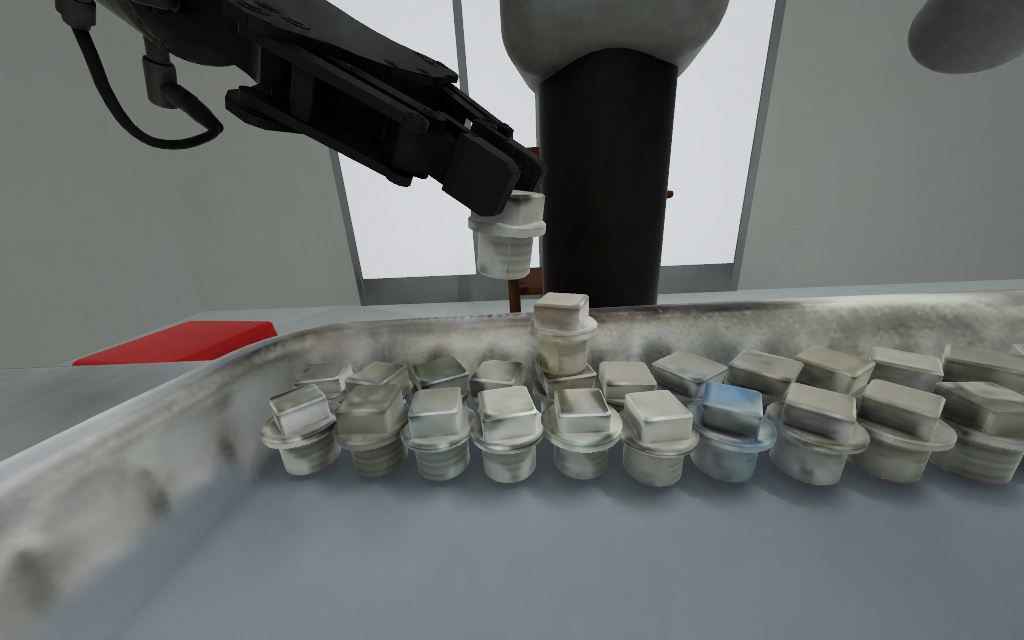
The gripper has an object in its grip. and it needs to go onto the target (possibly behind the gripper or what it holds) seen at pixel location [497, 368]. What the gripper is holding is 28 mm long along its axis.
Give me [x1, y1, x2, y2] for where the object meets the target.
[420, 190, 670, 440]
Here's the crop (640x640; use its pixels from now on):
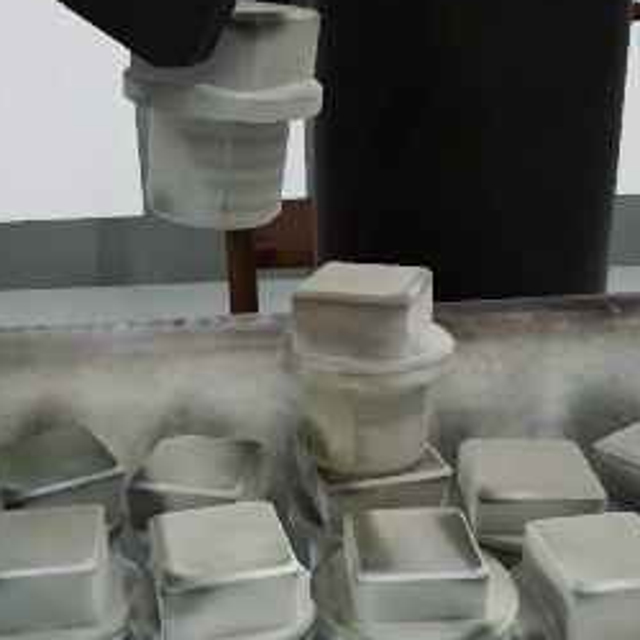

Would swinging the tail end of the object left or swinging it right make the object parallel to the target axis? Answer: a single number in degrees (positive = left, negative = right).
7.5

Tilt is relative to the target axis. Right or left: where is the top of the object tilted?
right

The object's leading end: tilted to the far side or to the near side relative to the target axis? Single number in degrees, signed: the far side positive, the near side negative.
5.6

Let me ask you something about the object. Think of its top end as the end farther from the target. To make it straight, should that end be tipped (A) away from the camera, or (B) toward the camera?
A

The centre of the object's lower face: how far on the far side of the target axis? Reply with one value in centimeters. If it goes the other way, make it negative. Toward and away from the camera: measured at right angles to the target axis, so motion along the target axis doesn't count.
0.0

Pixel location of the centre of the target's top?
(198, 457)

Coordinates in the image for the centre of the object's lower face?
(213, 209)

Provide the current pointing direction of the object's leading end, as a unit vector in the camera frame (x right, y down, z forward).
[-0.08, 0.90, 0.42]

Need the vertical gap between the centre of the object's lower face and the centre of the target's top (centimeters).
4.0

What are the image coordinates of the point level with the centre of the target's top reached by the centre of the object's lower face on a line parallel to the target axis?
(228, 456)

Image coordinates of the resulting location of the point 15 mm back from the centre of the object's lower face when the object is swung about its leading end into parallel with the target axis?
(206, 104)
